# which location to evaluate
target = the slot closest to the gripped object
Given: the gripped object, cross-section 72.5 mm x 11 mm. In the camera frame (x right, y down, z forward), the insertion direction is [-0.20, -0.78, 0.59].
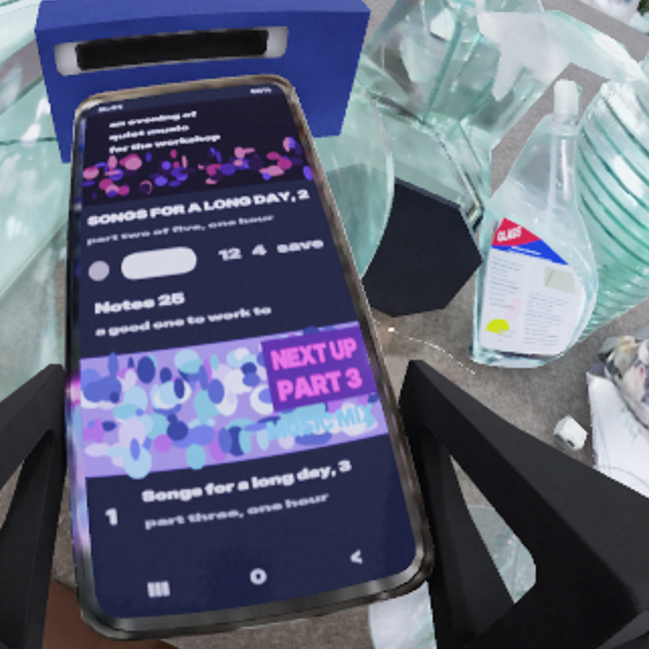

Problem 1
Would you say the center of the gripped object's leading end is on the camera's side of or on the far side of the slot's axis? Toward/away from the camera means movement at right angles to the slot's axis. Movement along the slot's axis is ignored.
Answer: far side

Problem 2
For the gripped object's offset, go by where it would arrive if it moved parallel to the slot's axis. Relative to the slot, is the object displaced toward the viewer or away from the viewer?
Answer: Away from the viewer

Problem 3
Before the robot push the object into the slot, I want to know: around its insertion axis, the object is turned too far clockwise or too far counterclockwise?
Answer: Too far counterclockwise

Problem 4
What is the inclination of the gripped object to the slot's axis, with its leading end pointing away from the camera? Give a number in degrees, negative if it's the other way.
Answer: -2

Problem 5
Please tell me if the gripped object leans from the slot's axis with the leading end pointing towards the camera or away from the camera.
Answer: towards

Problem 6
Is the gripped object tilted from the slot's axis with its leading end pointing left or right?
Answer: right

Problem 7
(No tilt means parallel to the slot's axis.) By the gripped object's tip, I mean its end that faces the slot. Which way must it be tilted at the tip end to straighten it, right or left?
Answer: left

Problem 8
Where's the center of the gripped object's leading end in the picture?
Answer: (183, 93)

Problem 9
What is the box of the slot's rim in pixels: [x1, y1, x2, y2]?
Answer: [74, 29, 269, 71]

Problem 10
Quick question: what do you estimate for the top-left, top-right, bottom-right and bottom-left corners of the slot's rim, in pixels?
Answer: (74, 44), (269, 29), (266, 55), (78, 71)

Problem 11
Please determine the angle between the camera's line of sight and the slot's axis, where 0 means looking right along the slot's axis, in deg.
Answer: 31°

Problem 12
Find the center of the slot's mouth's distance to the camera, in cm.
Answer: 20.1 cm

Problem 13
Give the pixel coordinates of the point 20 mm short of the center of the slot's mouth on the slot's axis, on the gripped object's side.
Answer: (180, 76)

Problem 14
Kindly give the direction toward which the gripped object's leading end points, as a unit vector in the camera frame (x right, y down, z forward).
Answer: [-0.15, -0.81, 0.56]

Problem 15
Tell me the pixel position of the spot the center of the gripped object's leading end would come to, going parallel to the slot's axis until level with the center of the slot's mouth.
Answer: (173, 53)

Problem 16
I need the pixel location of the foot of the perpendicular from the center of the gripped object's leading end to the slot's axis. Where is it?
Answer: (183, 87)

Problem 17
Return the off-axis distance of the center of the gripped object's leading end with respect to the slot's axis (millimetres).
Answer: 2.5 mm
